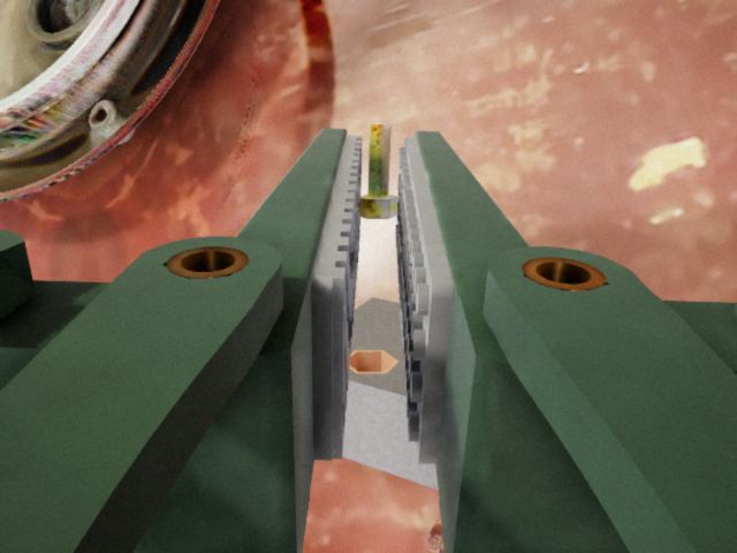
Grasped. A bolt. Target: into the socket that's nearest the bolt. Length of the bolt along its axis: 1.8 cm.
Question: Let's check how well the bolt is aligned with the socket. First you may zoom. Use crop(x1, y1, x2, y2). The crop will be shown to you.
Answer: crop(190, 40, 600, 450)
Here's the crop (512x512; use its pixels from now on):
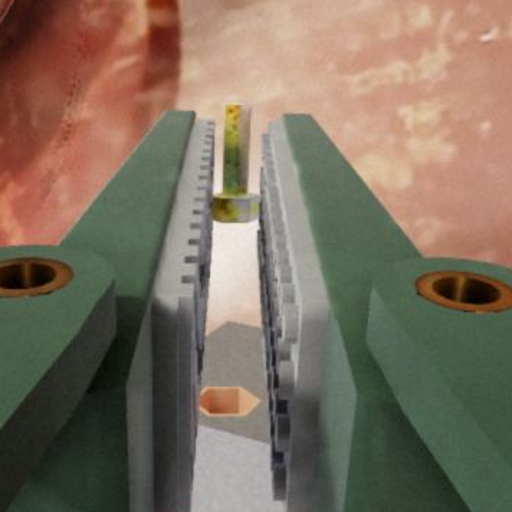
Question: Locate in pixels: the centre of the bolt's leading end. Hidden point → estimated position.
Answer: [234, 219]
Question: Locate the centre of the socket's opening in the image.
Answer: [224, 400]
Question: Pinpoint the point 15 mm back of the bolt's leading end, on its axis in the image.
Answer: [233, 122]
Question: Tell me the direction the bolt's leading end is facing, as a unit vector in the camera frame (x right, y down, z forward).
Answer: [0.02, 0.96, 0.27]
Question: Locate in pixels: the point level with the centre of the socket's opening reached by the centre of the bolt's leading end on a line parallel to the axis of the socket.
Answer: [235, 392]
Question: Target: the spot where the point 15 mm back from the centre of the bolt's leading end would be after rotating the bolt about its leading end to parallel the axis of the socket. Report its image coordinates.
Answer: [233, 122]
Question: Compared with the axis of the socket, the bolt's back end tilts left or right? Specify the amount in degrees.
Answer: 0 degrees
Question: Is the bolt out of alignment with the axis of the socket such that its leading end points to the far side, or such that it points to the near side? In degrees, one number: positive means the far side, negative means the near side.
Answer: -5
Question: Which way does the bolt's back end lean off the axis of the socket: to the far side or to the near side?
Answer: far side
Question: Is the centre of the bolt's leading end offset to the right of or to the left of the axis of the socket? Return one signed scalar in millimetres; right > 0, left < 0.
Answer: 1.9
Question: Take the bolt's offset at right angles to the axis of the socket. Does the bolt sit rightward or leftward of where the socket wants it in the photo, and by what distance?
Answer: Rightward, 1.9 mm
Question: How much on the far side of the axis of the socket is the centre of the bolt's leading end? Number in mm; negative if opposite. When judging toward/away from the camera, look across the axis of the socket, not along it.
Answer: 3.1
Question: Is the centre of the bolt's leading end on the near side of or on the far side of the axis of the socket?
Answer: far side
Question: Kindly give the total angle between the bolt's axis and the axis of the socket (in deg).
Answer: 5 degrees
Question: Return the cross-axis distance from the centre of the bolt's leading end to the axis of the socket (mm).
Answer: 3.6 mm
